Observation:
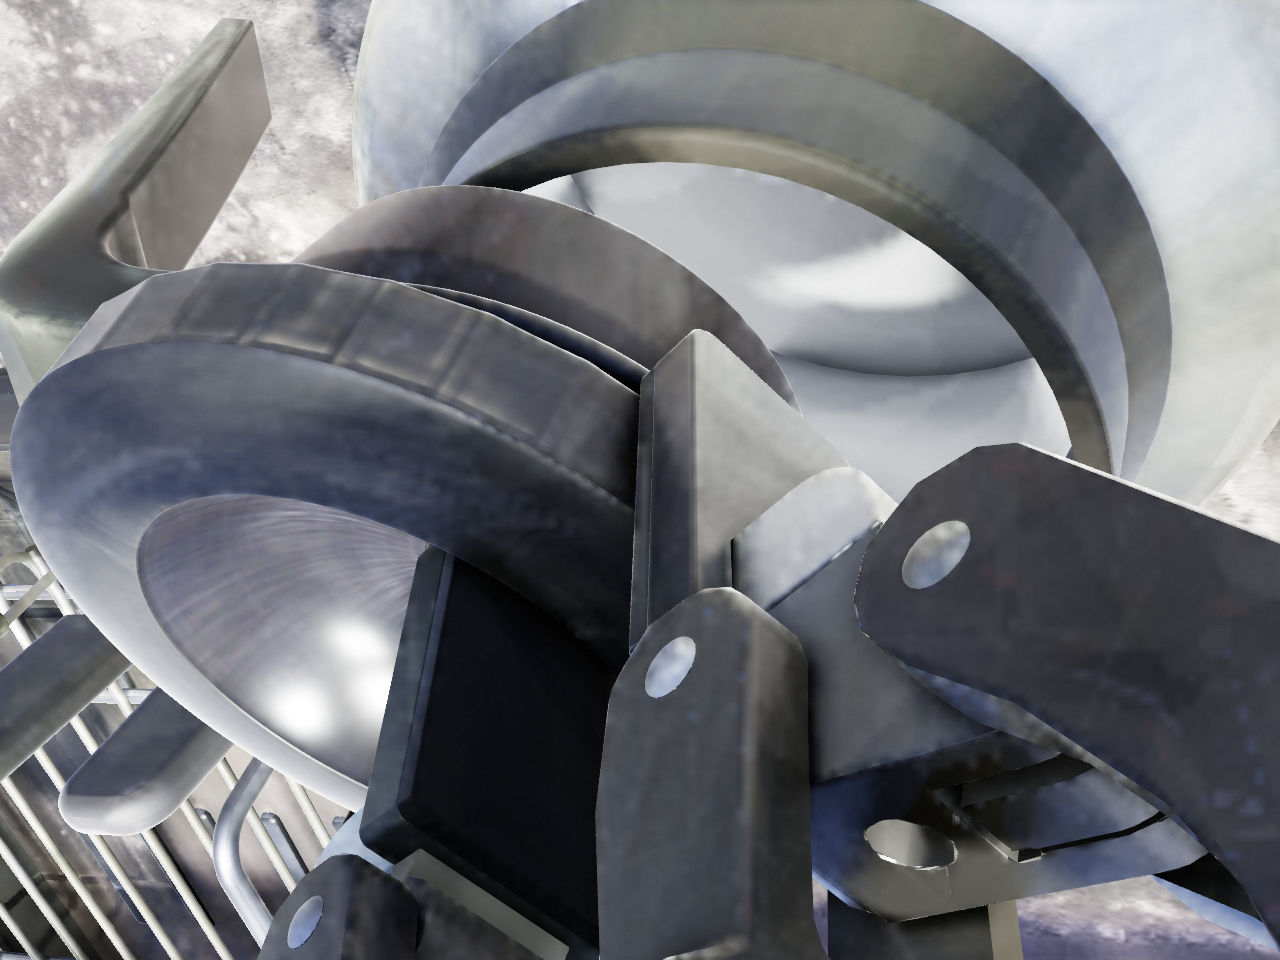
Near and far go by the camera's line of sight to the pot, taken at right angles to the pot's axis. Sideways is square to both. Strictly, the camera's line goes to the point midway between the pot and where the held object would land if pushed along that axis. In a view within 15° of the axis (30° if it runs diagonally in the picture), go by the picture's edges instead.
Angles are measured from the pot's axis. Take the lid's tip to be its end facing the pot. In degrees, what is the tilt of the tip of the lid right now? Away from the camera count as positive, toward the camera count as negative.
-13°
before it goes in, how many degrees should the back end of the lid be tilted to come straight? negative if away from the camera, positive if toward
+13°
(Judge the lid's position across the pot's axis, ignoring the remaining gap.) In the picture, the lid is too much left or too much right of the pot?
Too much left
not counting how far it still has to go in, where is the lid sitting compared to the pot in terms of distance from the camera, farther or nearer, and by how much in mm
nearer, 10.6 mm
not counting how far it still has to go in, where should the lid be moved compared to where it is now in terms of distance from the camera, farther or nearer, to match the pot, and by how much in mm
farther, 10.6 mm
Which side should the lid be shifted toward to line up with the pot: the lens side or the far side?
the far side
